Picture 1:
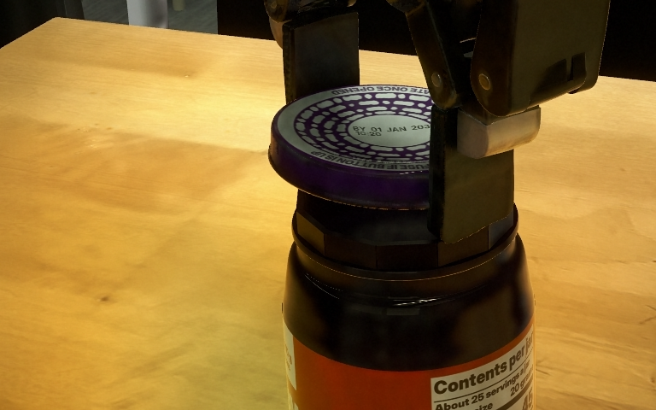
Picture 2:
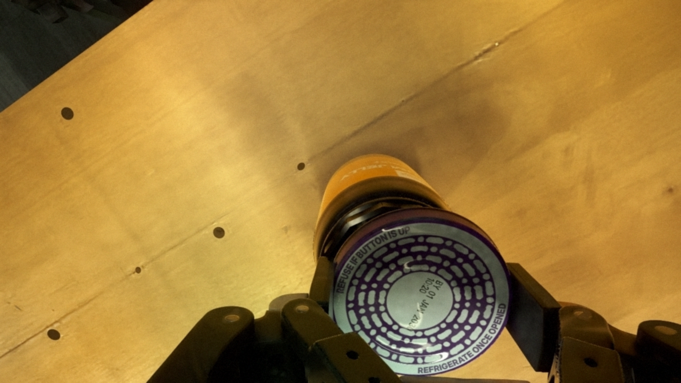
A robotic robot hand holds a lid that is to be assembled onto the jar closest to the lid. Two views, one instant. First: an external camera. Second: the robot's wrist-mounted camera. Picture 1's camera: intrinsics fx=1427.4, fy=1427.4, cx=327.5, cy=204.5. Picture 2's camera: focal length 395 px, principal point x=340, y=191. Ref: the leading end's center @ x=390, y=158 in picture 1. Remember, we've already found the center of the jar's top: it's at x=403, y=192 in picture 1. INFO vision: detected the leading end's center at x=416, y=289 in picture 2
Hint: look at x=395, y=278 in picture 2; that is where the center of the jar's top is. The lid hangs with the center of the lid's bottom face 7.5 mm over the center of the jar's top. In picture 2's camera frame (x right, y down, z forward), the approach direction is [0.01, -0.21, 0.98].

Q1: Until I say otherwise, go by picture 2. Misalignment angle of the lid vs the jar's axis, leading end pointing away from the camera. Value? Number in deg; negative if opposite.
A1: -5

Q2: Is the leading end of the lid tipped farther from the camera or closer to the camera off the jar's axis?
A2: Closer

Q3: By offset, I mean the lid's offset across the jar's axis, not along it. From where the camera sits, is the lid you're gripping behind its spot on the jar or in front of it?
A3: Behind

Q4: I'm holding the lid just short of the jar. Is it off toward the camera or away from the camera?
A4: It's off away from the camera.

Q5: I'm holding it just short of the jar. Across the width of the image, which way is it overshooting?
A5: To the right.

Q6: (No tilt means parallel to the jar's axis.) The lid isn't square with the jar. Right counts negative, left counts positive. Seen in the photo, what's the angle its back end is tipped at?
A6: 3°

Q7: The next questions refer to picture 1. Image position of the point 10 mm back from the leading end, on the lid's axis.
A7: x=392, y=124

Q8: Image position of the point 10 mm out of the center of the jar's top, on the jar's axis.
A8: x=402, y=159

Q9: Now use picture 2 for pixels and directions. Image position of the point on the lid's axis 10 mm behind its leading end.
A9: x=420, y=304

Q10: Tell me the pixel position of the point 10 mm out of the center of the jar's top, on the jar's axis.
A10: x=398, y=289

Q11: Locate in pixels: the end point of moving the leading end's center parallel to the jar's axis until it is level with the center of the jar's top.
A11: x=412, y=280

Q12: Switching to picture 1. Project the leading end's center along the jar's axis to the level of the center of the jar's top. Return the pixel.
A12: x=391, y=182

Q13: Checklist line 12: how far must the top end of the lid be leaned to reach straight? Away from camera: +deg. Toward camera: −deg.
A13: -2°

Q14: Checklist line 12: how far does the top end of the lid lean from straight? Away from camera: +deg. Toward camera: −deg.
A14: 2°

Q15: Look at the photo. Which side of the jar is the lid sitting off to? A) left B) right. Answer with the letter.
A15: A

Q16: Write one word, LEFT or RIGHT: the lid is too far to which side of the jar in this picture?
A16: LEFT
